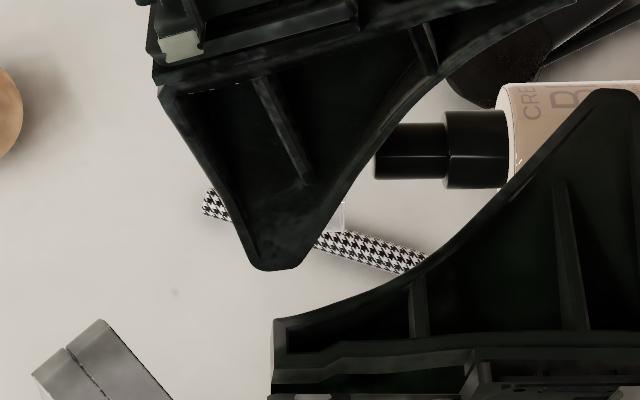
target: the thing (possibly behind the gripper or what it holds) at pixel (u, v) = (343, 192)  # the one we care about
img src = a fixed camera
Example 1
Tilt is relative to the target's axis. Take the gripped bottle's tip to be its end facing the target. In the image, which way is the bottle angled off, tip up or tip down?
Tip down
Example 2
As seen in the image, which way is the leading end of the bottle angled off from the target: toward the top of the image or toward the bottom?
bottom
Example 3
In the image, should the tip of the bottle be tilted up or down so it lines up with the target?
up
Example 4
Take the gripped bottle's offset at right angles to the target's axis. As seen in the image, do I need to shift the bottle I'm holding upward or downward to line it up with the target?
downward
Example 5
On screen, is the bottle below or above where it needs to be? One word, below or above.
above
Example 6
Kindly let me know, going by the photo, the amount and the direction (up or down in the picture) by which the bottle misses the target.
Up, 11.4 mm
